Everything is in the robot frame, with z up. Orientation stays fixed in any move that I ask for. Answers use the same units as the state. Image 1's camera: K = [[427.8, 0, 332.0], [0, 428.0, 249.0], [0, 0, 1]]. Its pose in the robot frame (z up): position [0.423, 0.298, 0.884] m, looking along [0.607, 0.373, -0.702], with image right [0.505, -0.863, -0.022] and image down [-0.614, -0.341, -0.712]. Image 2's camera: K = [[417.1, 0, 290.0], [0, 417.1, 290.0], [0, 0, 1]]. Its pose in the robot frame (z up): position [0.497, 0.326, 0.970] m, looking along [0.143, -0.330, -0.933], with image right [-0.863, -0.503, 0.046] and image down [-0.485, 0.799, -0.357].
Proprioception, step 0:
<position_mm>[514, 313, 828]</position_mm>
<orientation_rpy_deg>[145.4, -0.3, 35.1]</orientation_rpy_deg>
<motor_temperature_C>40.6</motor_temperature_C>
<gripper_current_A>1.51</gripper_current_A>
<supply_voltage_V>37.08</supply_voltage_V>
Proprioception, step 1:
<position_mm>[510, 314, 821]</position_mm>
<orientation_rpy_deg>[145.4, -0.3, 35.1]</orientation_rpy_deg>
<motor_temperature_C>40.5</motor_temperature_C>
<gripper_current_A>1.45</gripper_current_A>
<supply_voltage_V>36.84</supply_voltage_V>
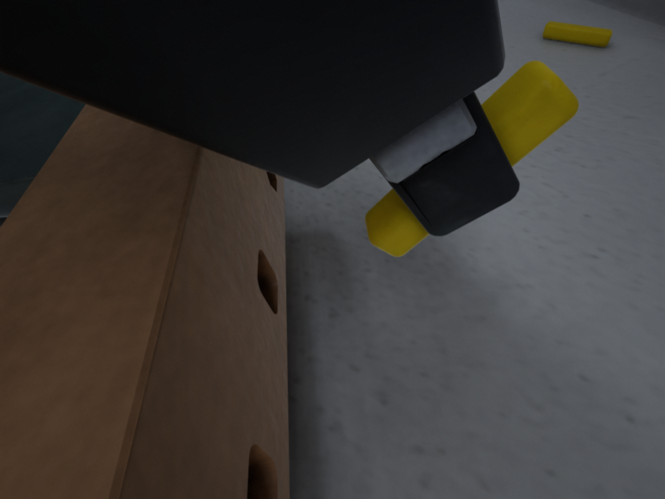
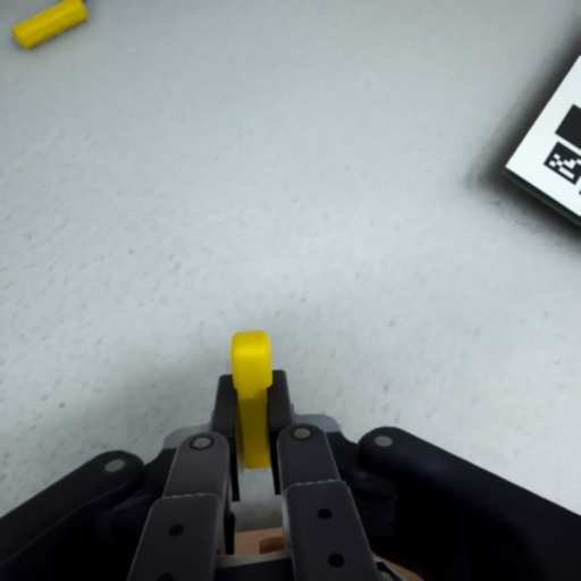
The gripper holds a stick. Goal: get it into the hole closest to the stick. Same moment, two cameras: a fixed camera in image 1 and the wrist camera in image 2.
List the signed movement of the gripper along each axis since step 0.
[-4, 1, -7]

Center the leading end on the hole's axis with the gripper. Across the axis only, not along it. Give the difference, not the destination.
[-4, -3, 0]

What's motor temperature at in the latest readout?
40.5 C
